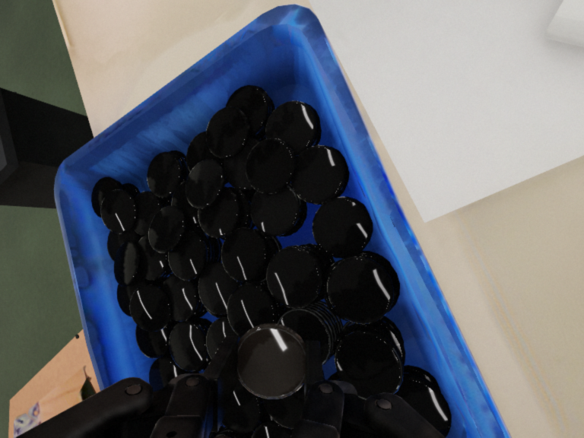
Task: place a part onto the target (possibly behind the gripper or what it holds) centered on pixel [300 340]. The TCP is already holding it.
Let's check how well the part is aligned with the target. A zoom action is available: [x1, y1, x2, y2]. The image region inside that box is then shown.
[220, 268, 390, 438]
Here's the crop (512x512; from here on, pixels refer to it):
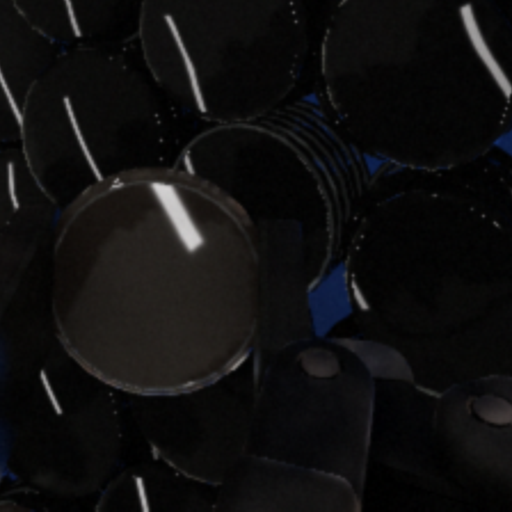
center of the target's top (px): [243, 218]
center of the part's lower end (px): [157, 275]
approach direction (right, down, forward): [0.42, 0.04, 0.91]
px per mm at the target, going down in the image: 5.2
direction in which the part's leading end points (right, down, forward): [0.06, -0.05, 1.00]
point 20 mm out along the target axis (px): [198, 254]
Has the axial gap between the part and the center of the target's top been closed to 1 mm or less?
no
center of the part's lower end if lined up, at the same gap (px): [157, 286]
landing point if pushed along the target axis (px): [243, 210]
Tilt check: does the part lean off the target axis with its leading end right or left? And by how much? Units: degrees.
left, 21 degrees
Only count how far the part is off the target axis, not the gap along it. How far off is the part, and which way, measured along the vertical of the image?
1.7 mm toward the top
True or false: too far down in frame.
False
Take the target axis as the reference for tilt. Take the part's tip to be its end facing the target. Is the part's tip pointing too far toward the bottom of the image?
No
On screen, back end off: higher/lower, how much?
Lower, 5°
